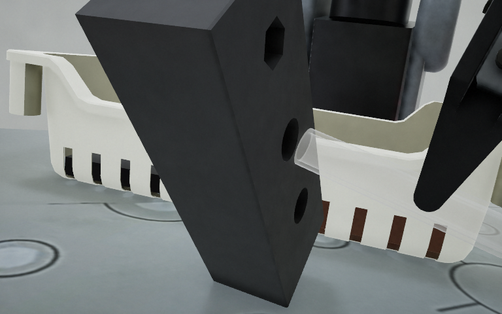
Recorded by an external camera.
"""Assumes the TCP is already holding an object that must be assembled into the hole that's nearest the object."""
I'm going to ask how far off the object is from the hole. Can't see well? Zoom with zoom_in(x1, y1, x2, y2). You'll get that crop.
zoom_in(210, 20, 450, 260)
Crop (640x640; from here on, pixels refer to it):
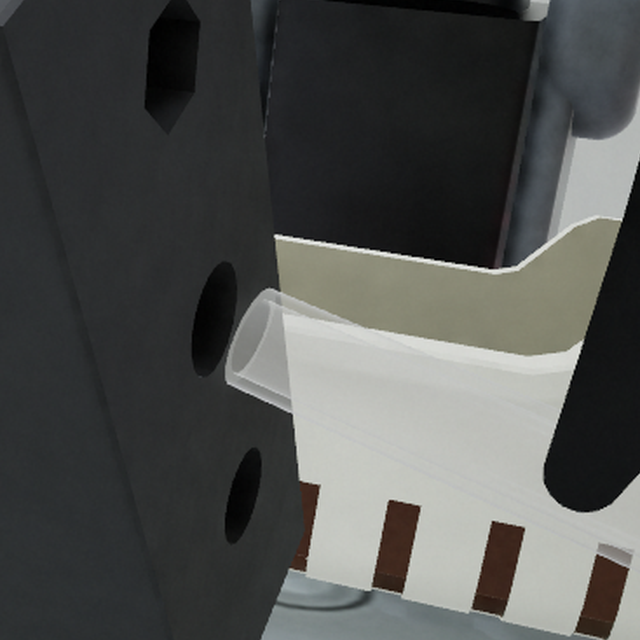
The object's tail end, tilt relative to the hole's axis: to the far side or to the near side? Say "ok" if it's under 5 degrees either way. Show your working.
If it were straight, the object would be seen about 73° from end-on
It's seen about 74° from end-on
Its tail end leans 74 - 73 = 1° to the far side, so its leading end points to the near side
So: ok
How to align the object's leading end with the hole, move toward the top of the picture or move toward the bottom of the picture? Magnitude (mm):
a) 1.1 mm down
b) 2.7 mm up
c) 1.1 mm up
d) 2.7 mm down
c
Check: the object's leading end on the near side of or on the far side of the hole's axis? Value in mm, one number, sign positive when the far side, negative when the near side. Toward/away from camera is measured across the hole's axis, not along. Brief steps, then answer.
Leading end at (250, 336), hole at (214, 319)
Gap along the axis ≈ 1.8 mm
Pushed straight in, it lands at (237, 333)
Its miss has a component of 24.7 px to the far side
Scale that way ≈ 2.64 px/mm
Offset = 24.7 / 2.64 = 9.4 mm
So: +9.4
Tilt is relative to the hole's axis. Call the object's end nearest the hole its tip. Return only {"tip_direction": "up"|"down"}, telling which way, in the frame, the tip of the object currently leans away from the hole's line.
{"tip_direction": "up"}
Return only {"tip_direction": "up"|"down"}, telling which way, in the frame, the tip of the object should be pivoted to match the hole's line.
{"tip_direction": "down"}
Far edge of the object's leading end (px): (265, 339)
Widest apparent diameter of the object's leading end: 104 px
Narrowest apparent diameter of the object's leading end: 30 px
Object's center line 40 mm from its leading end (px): (567, 475)
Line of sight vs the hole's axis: 71 degrees
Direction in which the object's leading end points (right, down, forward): [-0.84, -0.40, 0.37]
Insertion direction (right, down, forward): [-0.89, -0.21, 0.40]
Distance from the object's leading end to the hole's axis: 9.4 mm
